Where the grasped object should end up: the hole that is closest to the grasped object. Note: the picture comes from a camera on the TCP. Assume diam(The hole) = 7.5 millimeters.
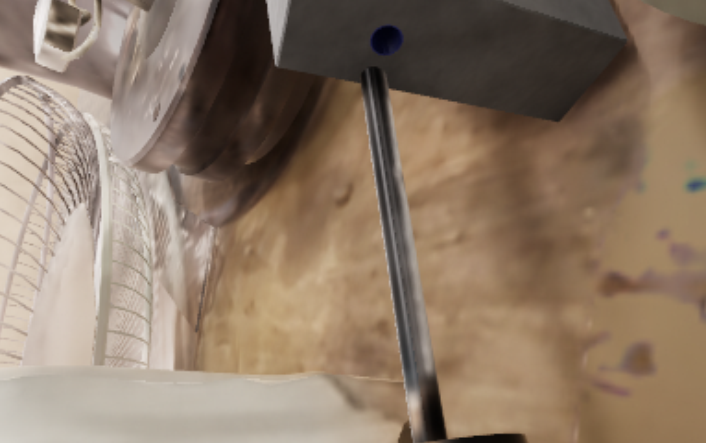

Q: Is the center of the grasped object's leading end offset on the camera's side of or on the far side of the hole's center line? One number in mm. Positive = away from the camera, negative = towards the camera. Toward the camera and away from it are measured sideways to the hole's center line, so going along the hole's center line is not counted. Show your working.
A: Leading end at x=372, y=74, hole at x=386, y=40
Gap along the axis ≈ 5.4 mm
Pushed straight in, it lands at x=369, y=59
Its miss has a component of 13.1 px away from the camera
Scale that way ≈ 3.53 px/mm
Offset = 13.1 / 3.53 = 3.7 mm
So: 3.7
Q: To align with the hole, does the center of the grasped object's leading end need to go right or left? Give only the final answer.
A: right
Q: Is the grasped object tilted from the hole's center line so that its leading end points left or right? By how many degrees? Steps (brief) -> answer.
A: Leading end at x=372, y=74
50 mm back along its center line: x=400, y=254
If it were straight, that would be at x=412, y=249
The difference has a component of 12.6 px left
At about 4.7 px/mm, that's 12.6 / 4.7 = 2.7 mm
Its tail end leans asin(2.7 / 50) = 3° that way, so its leading end points right
So: 3° right
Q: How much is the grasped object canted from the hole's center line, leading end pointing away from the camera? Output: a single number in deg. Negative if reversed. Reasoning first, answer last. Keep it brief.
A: If it were straight, the grasped object would be seen about 42° from end-on
It's seen about 44° from end-on
Its tail end leans 44 - 42 = 2° away from the camera, so its leading end points towards the camera
So: -2
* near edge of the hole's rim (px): x=383, y=26
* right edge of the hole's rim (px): x=401, y=36
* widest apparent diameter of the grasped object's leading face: 27 px
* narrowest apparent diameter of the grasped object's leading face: 21 px
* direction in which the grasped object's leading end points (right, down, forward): [-0.15, -0.93, 0.33]
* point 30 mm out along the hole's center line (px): x=410, y=137
